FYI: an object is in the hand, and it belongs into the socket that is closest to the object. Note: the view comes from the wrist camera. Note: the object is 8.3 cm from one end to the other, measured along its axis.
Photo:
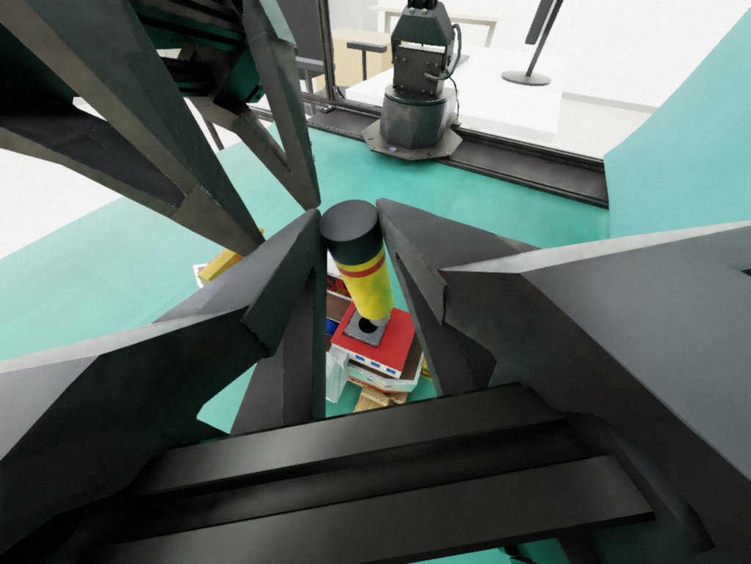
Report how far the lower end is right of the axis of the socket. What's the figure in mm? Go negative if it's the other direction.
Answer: 8.0

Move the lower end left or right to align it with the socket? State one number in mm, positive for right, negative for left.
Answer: -8.0

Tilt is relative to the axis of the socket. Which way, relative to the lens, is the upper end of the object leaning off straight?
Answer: Toward the lens

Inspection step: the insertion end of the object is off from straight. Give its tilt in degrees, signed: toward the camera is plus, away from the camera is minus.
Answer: -2°

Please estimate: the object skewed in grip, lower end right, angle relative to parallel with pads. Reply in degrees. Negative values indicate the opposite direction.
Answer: 2

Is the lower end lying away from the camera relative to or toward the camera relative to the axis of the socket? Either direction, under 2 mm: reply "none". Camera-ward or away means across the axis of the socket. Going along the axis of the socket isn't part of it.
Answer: toward

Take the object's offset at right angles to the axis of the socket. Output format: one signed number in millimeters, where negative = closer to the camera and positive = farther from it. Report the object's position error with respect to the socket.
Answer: -4.8

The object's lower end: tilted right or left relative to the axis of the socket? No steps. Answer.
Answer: right

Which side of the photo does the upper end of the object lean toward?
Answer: The left.
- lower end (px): [380, 318]
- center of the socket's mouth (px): [368, 324]
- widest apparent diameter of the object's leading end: 19 px
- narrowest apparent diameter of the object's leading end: 18 px
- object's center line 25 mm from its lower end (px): [374, 299]
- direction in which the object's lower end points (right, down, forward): [0.16, 0.56, 0.82]
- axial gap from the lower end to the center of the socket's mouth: 19.8 mm
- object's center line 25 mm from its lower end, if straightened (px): [382, 297]
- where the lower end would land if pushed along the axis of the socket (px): [379, 330]
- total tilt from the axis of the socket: 11 degrees
